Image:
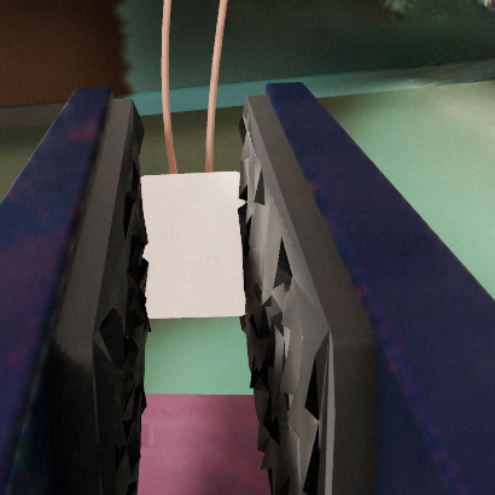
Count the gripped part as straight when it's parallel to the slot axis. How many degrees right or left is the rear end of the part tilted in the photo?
3° left.
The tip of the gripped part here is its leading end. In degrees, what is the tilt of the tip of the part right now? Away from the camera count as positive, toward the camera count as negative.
-19°
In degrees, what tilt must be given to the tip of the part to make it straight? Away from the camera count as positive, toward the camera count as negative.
+19°
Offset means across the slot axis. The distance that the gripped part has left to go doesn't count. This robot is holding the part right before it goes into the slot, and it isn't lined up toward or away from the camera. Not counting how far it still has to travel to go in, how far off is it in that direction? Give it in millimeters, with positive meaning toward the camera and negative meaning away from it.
+2.9 mm
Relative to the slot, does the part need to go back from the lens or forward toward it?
Back from the lens, 2.9 mm.
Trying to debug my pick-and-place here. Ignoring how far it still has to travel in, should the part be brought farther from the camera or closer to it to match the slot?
Farther
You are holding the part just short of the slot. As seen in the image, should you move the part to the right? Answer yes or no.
No
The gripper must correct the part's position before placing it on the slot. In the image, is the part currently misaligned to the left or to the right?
To the right
